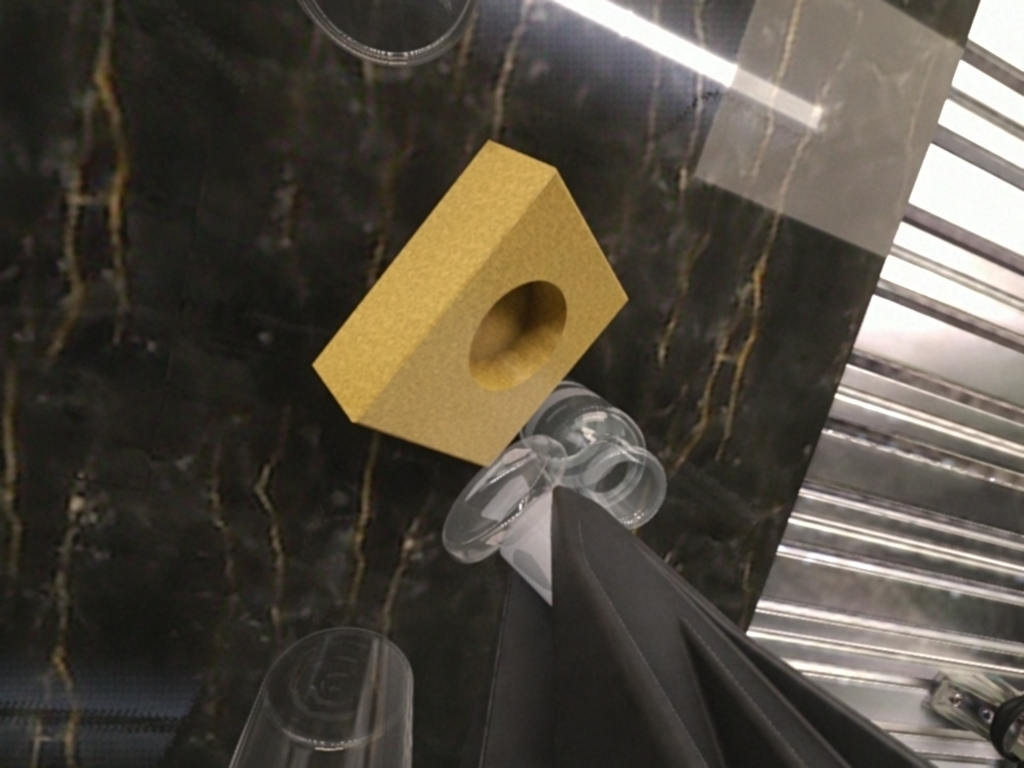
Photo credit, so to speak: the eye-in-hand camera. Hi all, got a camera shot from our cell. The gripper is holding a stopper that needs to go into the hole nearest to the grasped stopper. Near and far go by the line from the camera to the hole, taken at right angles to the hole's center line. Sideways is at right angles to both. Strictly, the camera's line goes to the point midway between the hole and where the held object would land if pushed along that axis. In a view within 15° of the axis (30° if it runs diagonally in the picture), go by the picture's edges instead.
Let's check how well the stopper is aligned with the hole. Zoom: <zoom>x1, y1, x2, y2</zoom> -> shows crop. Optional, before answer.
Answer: <zoom>220, 110, 740, 630</zoom>
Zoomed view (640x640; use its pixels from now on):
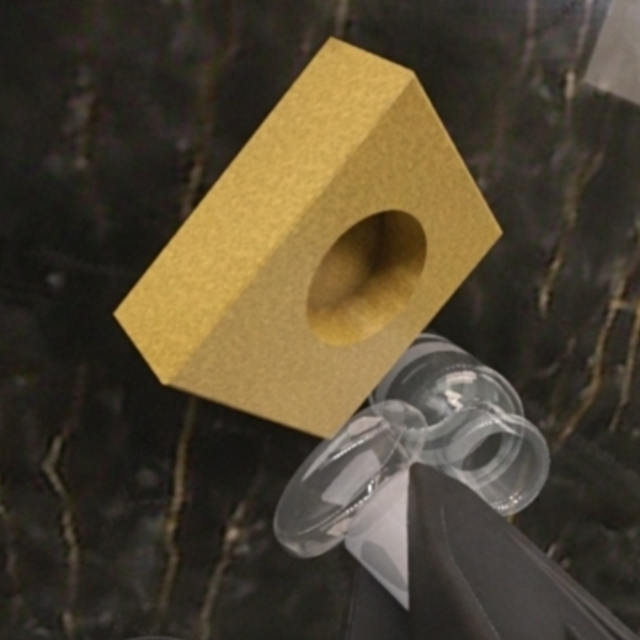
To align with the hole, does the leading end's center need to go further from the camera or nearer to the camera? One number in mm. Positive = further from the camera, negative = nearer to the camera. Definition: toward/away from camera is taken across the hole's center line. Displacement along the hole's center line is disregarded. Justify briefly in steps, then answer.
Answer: Leading end at (344, 468), hole at (370, 281)
Gap along the axis ≈ 36.5 mm
Pushed straight in, it lands at (254, 366)
Its miss has a component of 26.3 px nearer to the camera
Scale that way ≈ 2.52 px/mm
Offset = 26.3 / 2.52 = 10.4 mm
Final answer: 10.4
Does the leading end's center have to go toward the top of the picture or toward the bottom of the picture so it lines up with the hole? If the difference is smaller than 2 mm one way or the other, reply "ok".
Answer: Up
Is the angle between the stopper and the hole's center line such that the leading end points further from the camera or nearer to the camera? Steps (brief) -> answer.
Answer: Leading end at (344, 468)
10 mm back along its center line: (378, 502)
If it were straight, that would be at (375, 503)
The difference has a component of 2.2 px further from the camera
At about 2.07 px/mm, that's 2.2 / 2.07 = 1.1 mm
Its tail end leans asin(1.1 / 10) = 6° that way, so its leading end points nearer to the camera
Final answer: Nearer
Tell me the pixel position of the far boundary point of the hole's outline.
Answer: (396, 315)
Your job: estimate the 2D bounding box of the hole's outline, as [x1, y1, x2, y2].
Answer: [306, 209, 426, 345]
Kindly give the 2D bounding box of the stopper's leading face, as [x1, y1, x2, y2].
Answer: [269, 395, 409, 539]
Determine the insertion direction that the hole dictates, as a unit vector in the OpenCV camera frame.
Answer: [-0.61, -0.55, 0.57]
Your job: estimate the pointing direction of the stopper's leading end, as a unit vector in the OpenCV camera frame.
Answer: [-0.67, -0.56, 0.48]
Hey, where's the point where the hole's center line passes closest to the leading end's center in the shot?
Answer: (472, 362)
